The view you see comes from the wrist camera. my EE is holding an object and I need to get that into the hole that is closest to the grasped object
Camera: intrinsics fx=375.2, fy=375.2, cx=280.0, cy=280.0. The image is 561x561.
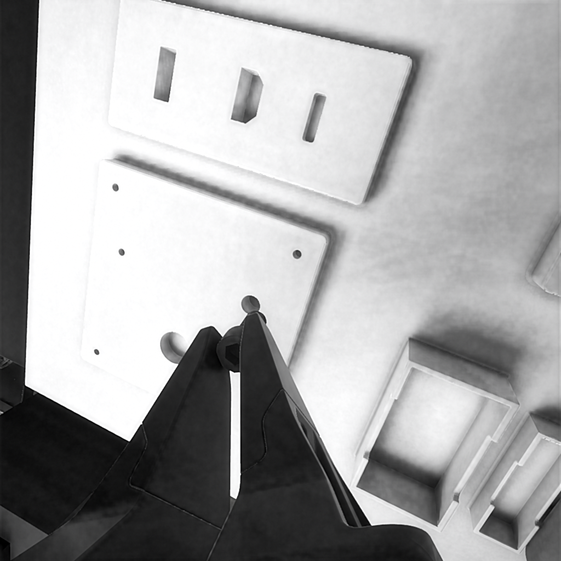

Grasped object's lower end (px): (256, 320)
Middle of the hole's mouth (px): (250, 305)
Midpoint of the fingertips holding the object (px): (233, 330)
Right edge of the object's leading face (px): (266, 321)
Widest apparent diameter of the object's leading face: 22 px
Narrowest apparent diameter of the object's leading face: 20 px
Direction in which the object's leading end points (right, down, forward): [0.15, -0.26, 0.95]
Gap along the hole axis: 22.4 mm
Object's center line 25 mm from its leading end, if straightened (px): (226, 348)
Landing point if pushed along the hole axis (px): (275, 301)
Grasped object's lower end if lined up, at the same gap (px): (227, 323)
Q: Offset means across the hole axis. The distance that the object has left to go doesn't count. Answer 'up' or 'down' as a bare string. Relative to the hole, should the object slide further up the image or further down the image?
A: down
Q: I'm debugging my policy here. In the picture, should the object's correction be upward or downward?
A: Downward
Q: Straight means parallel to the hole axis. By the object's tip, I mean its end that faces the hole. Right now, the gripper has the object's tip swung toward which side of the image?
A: Left
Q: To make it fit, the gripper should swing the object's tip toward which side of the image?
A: Right
